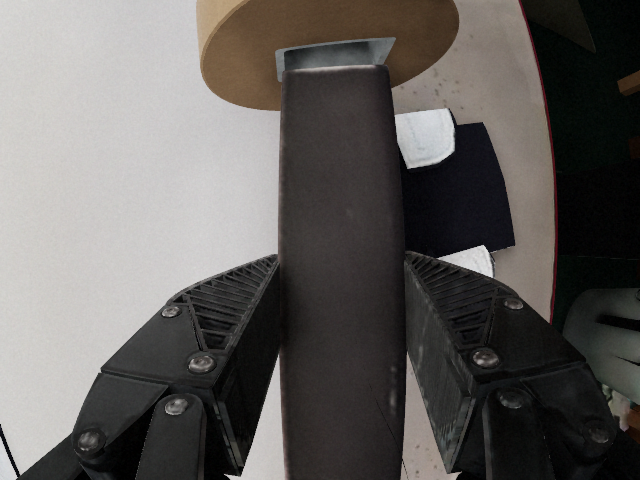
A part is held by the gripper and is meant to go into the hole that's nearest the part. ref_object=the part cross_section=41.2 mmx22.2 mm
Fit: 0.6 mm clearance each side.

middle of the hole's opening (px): (334, 58)
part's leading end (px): (336, 80)
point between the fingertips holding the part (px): (341, 283)
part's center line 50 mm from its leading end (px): (340, 195)
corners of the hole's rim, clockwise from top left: (283, 51), (388, 39), (375, 67), (285, 79)
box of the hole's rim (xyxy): [283, 39, 388, 79]
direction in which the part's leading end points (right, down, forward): [-0.01, -0.99, 0.13]
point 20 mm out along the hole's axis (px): (345, 99)
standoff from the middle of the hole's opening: 11.0 mm
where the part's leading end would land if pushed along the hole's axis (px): (330, 59)
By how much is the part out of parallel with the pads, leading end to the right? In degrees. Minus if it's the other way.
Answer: 0
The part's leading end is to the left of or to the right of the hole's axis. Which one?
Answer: left
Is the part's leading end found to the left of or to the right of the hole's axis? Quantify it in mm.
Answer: left, 1.6 mm
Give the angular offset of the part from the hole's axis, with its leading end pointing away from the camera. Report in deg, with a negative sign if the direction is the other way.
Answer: 10
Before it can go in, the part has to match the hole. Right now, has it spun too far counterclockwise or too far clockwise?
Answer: counterclockwise
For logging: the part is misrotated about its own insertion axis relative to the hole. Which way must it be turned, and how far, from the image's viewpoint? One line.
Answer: clockwise 10 degrees
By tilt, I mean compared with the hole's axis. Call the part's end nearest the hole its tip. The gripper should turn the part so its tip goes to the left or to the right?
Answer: So the tip goes to the left.
